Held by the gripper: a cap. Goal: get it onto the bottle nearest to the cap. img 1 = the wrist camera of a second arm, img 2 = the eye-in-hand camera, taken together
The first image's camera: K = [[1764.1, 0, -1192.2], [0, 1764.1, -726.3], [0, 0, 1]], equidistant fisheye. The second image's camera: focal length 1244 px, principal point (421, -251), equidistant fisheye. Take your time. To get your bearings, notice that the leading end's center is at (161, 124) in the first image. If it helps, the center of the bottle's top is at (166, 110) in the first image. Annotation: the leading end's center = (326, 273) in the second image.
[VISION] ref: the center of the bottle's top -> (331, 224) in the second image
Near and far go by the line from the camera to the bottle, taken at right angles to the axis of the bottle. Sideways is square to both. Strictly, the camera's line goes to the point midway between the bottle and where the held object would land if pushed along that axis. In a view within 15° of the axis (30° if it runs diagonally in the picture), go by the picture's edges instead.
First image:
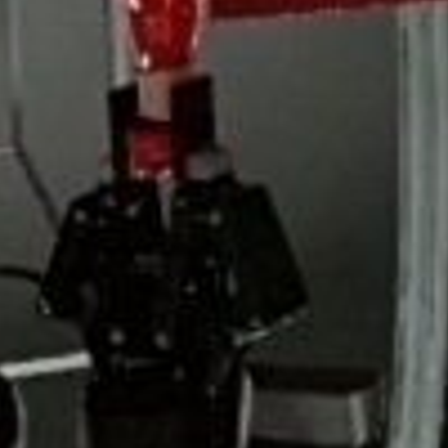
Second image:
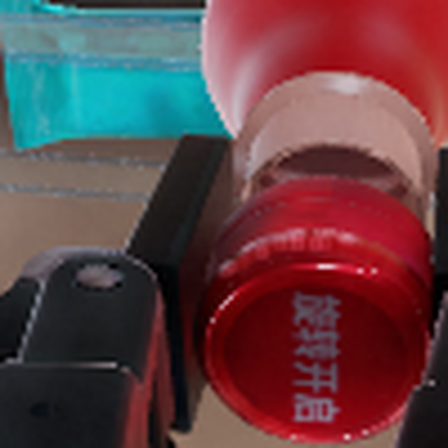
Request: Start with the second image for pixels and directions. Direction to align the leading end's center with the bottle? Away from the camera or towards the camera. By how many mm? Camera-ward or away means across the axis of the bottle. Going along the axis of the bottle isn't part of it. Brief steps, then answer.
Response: The second image: leading end at (326, 273), bottle at (331, 224)
The first image: leading end at (161, 124), bottle at (166, 110)
Let g be the gap along the axis, d the offset away from the second image's camera, and s the offset to the right in the second image
s ≈ -0.1 mm
In the second image it looks 6.1 mm out along the axis: 0.44 g + 0.9 d = 6.1
In the first image it looks 5.4 mm out along the axis: 0.98 g + 0.15 d - 0.11 s = 5.4
Solving: g = 4.8 mm, d = 4.4 mm
Answer: 4.4 mm towards
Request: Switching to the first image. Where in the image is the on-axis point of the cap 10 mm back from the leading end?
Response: (161, 148)
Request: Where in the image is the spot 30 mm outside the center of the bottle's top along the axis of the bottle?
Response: (168, 181)
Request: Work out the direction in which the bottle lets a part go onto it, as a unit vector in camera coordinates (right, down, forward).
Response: [-0.02, -0.94, 0.35]
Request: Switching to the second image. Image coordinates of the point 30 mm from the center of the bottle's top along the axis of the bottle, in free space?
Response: (322, 347)
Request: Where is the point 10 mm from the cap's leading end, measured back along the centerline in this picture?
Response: (321, 315)
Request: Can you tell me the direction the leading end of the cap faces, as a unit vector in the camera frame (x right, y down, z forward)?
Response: [-0.01, -0.12, 0.99]
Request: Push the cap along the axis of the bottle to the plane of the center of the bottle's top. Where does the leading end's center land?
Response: (327, 255)
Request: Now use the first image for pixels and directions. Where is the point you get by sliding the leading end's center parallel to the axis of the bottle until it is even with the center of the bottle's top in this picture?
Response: (161, 113)
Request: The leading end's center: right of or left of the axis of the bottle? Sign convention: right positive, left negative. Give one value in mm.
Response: -2.5
